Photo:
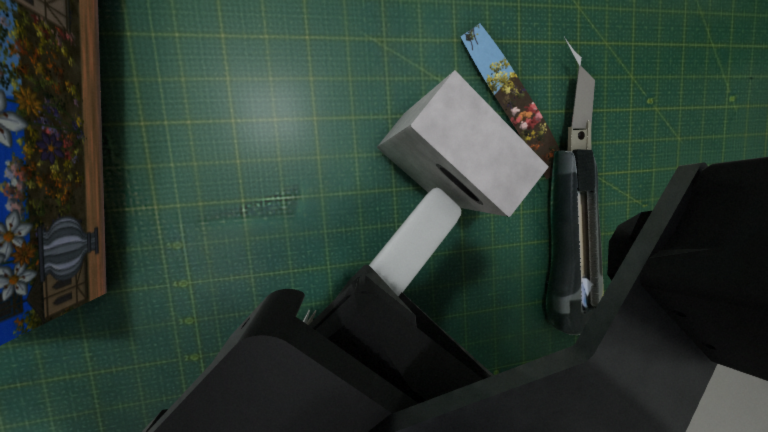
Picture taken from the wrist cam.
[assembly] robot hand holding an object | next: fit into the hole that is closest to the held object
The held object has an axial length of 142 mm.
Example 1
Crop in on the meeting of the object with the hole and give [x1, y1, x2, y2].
[330, 100, 500, 270]
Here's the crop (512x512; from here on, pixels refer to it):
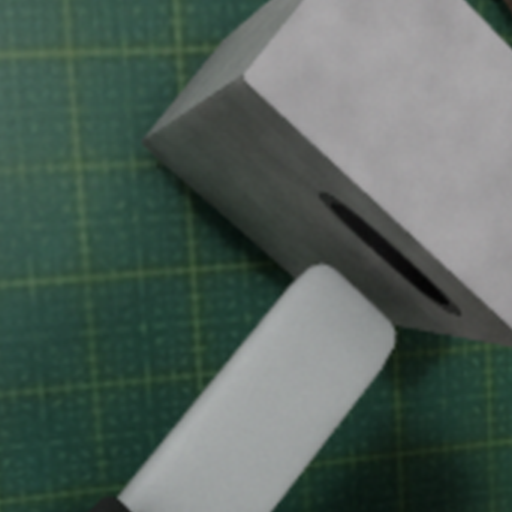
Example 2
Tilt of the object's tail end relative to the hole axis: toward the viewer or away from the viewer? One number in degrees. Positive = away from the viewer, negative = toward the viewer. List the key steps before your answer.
If it were straight, the object would be seen about 77° from end-on
It's seen about 73° from end-on
Its tail end leans 77 - 73 = 4° toward the viewer, so its leading end points away from the viewer
Answer: -4
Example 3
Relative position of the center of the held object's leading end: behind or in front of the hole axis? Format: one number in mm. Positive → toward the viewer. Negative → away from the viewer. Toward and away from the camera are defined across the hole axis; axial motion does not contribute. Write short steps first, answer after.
Leading end at [362, 294], hole at [390, 255]
Gap along the axis ≈ 4.8 mm
Pushed straight in, it lands at [378, 274]
Its miss has a component of 22.9 px away from the viewer
Scale that way ≈ 1.51 px/mm
Offset = 22.9 / 1.51 = 15.2 mm
Answer: -15.2
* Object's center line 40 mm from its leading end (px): [226, 465]
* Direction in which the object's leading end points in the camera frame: [0.63, -0.77, 0.12]
